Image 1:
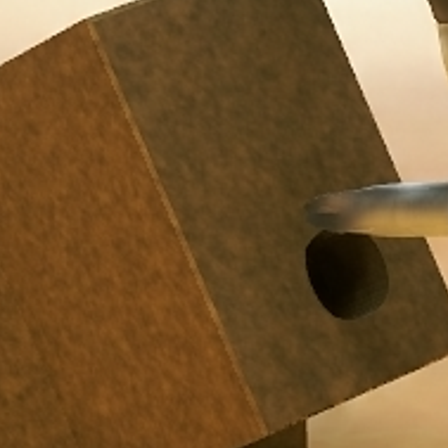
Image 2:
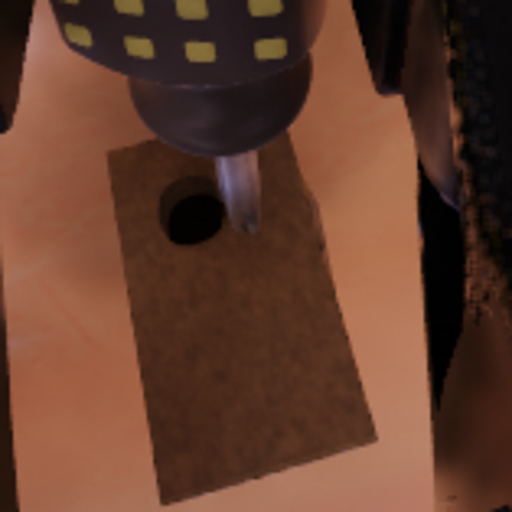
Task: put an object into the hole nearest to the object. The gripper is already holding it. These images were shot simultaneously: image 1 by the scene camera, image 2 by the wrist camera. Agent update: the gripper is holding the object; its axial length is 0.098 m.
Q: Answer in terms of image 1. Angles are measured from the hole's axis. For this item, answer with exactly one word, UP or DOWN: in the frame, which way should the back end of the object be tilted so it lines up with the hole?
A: UP
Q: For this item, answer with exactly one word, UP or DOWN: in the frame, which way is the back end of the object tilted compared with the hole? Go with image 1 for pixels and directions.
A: DOWN
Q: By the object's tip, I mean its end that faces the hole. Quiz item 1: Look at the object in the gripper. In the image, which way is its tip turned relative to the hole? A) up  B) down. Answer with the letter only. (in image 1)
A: A
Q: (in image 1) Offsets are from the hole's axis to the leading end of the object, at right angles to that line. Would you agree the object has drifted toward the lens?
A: Yes
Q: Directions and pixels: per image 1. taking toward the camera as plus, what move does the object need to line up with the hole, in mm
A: -9 mm
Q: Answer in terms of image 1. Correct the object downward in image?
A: Yes
